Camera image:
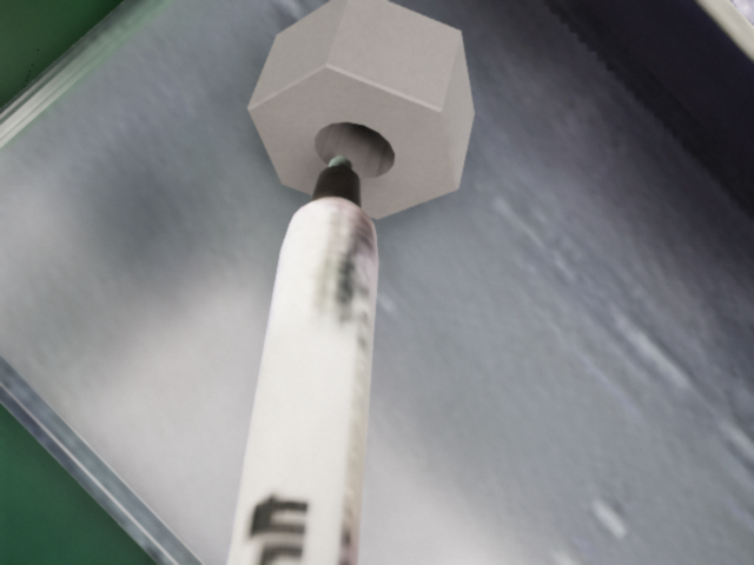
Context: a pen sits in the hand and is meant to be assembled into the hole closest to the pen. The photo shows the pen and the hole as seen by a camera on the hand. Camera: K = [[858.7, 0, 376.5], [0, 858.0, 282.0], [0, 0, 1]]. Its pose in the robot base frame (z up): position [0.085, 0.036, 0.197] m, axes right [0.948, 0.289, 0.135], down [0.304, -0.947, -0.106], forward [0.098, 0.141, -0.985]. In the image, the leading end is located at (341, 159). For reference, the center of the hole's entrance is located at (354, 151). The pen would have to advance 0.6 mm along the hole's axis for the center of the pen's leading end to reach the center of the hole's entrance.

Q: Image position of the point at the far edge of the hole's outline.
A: (346, 175)
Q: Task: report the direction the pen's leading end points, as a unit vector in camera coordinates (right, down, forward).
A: [0.05, -0.74, 0.67]
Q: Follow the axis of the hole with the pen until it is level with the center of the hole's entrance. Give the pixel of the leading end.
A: (342, 156)
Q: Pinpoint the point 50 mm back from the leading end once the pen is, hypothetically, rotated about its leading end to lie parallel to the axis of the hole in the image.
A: (266, 401)
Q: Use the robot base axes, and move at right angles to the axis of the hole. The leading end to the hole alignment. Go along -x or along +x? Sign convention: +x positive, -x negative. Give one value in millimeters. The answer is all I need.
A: 1.8
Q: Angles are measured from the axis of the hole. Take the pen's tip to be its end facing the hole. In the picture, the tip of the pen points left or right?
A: left
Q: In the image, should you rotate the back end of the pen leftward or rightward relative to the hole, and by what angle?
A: Leftward, 7°
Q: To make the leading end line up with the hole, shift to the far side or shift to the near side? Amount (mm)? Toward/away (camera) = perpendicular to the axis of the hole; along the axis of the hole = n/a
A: near side, 2.5 mm
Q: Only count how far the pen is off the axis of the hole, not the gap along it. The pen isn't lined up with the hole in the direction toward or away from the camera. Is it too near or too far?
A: Too far
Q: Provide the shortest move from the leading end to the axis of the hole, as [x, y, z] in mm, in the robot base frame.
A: [1.8, 1.0, 2.4]
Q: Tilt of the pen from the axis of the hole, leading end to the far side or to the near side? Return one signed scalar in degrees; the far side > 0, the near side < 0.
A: 12
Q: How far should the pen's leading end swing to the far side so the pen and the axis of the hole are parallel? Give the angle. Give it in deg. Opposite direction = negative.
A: -12
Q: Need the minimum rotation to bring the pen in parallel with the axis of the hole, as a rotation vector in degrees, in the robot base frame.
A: [12, -3, -6]
